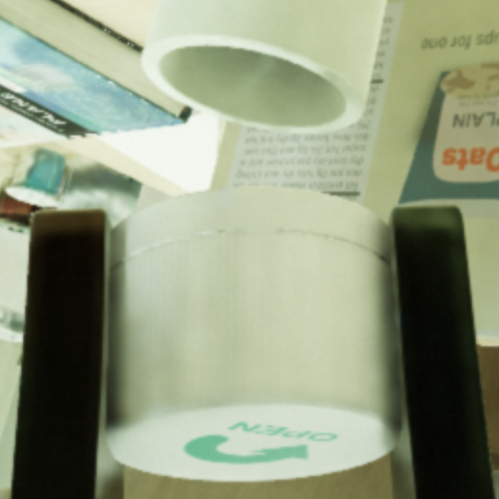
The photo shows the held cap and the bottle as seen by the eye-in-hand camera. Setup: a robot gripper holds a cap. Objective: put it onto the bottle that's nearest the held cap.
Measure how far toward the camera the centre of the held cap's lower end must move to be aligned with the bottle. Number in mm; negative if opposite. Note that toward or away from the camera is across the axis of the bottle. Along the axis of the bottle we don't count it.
1.8
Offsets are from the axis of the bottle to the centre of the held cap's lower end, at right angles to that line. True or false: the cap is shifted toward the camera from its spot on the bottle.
False
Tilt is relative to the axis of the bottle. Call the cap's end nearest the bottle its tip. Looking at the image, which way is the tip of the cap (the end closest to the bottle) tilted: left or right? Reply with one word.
left
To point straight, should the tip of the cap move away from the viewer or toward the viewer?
toward
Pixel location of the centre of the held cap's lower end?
(249, 249)
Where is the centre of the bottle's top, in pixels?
(252, 89)
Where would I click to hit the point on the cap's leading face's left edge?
(104, 246)
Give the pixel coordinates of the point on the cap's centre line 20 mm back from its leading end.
(253, 439)
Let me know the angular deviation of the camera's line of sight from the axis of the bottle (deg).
69 deg
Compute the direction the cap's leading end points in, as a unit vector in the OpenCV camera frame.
[-0.03, -0.85, 0.52]
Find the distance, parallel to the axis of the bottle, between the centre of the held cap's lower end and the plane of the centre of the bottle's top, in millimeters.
17.2 mm
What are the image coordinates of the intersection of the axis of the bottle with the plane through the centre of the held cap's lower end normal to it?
(216, 237)
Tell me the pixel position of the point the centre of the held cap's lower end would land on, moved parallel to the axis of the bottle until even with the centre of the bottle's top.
(283, 102)
